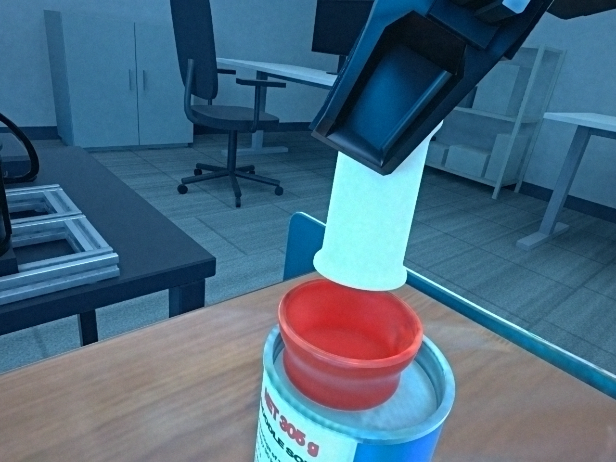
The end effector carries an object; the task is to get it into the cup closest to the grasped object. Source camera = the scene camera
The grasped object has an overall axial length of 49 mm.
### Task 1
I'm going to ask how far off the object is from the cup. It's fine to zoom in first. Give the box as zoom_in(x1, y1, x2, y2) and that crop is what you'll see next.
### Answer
zoom_in(190, 80, 520, 410)
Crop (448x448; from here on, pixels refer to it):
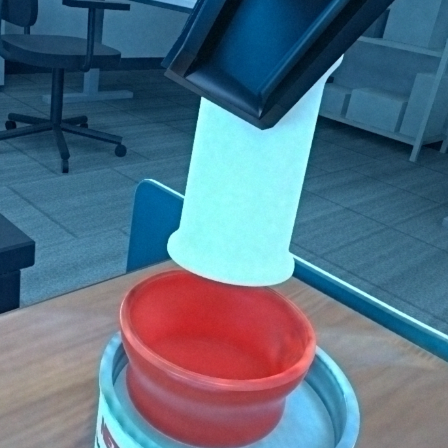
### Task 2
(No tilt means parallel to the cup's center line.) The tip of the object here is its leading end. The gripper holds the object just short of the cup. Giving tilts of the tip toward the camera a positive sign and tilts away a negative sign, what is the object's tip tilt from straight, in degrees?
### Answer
+6°
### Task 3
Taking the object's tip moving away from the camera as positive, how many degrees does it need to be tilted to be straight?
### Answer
6°
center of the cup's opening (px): (217, 317)
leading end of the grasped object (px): (229, 258)
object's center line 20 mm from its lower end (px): (245, 175)
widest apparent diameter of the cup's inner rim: 179 px
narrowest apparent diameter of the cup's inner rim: 101 px
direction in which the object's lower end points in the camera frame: [-0.14, 0.94, 0.30]
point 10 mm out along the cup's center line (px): (224, 282)
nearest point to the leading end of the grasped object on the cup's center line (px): (229, 258)
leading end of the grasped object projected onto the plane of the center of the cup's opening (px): (217, 317)
